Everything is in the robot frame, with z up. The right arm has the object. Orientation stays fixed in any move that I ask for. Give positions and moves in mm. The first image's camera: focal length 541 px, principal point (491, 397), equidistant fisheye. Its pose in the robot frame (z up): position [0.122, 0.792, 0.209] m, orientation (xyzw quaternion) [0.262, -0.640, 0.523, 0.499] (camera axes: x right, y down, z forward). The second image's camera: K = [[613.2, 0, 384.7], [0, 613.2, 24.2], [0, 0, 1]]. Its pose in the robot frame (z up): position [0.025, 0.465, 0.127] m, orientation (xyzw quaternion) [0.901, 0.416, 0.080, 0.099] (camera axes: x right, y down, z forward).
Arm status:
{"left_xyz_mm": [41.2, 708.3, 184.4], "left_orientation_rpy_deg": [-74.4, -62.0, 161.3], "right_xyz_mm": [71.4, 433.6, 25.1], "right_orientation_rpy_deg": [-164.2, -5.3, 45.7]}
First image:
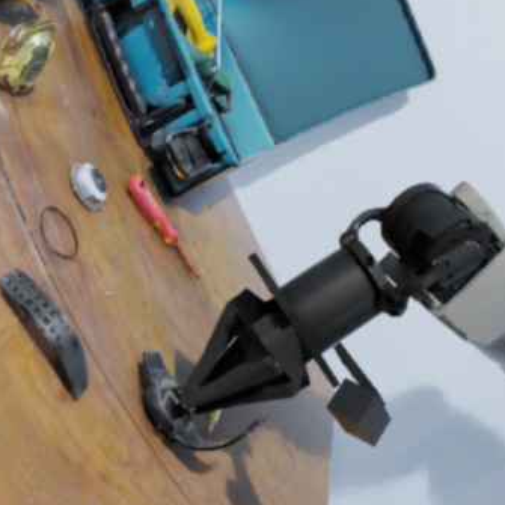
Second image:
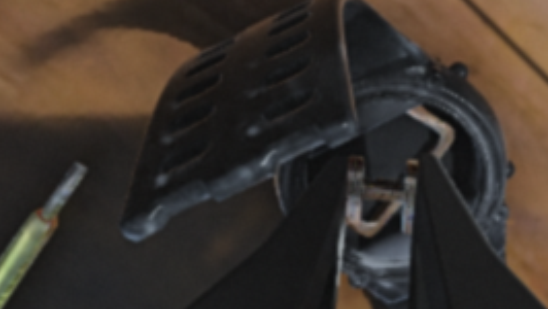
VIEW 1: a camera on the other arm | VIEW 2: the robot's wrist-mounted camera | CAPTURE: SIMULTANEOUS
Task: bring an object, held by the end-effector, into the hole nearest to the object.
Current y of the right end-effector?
433.6 mm
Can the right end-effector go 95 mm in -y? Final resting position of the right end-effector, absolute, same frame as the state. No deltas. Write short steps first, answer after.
Now at [71.4, 433.6, 25.1]
Move by [0.0, -95.0, 0.0]
x: 71.4 + 0.0 = 71.4
y: 433.6 - 95.0 = 338.6
z: 25.1 + 0.0 = 25.1
Answer: [71.4, 338.6, 25.1]
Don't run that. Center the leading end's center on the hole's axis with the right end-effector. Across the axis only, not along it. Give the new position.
[75.6, 433.5, 25.1]
